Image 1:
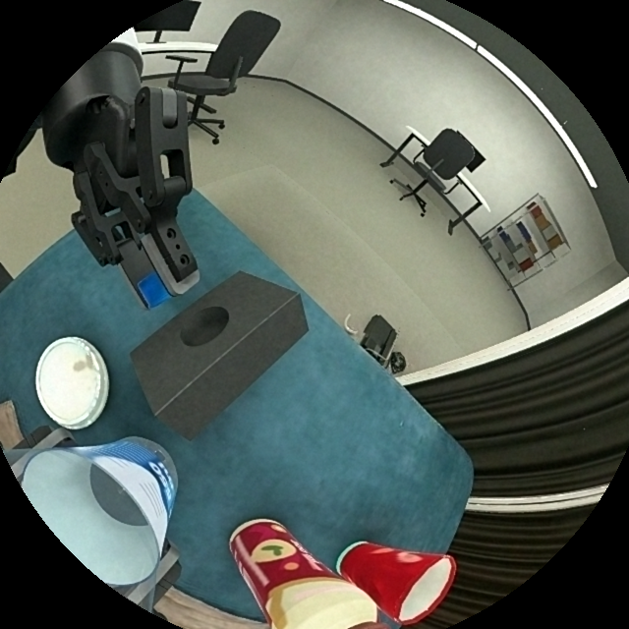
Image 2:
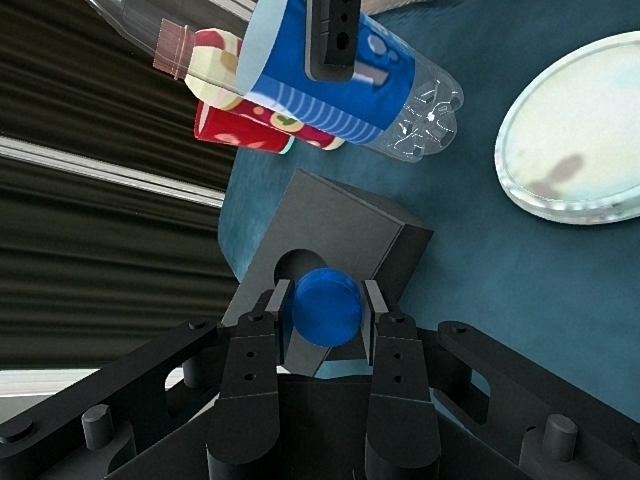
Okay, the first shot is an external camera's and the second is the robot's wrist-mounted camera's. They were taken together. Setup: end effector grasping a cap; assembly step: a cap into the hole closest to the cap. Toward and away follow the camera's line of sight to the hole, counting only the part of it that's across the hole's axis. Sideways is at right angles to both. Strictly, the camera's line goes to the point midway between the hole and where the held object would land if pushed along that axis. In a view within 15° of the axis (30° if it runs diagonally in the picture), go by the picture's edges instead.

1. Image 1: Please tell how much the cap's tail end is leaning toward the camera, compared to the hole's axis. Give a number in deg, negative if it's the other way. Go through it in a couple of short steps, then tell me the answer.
If it were straight, the cap would be seen about 67° from end-on
It's seen about 86° from end-on
Its tail end leans 86 - 67 = 19° away from the camera, so its leading end points toward the camera
So: -19
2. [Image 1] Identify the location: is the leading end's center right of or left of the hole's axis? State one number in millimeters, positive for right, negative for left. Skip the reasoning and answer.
-8.4
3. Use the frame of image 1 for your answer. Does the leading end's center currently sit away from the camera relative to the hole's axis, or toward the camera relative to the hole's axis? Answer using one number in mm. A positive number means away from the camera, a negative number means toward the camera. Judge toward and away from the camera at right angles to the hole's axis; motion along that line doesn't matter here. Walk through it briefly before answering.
Image 1: leading end at [170, 294], hole at [203, 324]
Image 2: leading end at [327, 299], hole at [301, 279]
Let g be the gap along the axis, d the offset away from image 1's camera, and s the offset to the right in image 1
s ≈ -8.4 mm
In image 1 it looks 27.3 mm out along the axis: 0.84 g + 0.54 d + 0.02 s = 27.3
In image 2 it looks 14.4 mm across the axis (down is positive): 0.92 d + 0.39 s = 14.4
Solving: g = 20.3 mm, d = 19.2 mm
So: 19.2
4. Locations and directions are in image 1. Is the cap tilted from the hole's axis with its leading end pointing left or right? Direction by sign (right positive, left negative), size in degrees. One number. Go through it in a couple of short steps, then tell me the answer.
Leading end at [170, 294]
10 mm back along its center line: [162, 281]
If it were straight, that would be at [163, 281]
The difference has a component of 0.5 px left
At about 1.6 px/mm, that's 0.5 / 1.6 = 0.3 mm
Its tail end leans asin(0.3 / 10) = 2° that way, so its leading end points right
So: 2
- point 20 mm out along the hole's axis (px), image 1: [189, 299]
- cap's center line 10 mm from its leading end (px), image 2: [327, 309]
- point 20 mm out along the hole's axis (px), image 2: [287, 287]
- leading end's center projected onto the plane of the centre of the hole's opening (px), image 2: [337, 290]
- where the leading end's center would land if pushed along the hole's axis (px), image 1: [184, 318]
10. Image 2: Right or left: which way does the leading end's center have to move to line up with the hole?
left
